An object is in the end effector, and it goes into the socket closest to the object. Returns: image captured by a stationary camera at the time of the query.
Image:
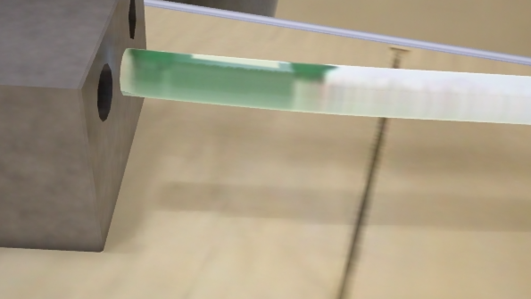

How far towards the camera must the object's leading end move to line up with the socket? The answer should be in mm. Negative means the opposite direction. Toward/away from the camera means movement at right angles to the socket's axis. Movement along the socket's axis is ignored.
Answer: +3.6
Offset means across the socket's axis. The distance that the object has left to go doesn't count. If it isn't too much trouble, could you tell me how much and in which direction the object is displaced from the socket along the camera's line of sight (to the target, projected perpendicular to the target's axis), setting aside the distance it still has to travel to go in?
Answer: 3.6 mm away from the camera
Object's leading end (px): (125, 71)
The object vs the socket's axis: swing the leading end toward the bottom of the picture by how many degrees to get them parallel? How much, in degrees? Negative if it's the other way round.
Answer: +1
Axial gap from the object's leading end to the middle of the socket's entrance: 3.0 mm
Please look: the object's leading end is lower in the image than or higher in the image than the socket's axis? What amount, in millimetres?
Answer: Higher, 4.3 mm
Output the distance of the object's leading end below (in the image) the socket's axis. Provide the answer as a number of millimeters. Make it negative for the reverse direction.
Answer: -4.3
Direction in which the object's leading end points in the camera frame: [-1.00, -0.08, -0.03]
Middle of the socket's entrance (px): (105, 92)
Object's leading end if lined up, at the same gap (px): (121, 93)
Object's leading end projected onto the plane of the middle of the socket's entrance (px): (109, 70)
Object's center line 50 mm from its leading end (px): (378, 92)
